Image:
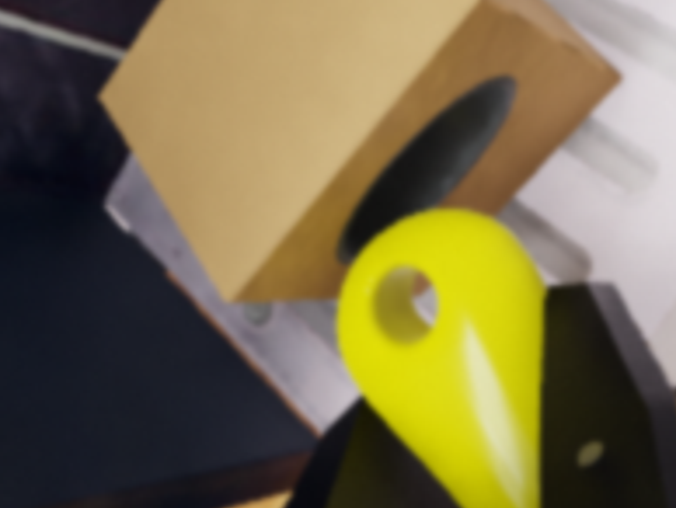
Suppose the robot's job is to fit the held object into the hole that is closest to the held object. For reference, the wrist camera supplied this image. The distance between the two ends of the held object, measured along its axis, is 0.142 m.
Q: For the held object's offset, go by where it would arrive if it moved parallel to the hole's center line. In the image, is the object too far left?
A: Yes
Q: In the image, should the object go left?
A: No
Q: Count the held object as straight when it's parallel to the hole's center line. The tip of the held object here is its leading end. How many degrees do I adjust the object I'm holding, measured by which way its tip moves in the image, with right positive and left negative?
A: -5°
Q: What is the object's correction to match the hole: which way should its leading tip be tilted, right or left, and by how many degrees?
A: Left, 5 degrees
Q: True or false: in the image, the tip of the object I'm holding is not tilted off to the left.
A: True
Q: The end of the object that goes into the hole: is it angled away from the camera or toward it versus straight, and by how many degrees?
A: Toward the camera, 10°
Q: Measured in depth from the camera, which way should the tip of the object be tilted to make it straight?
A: Away from the camera
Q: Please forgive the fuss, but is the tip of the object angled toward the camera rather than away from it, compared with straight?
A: Yes
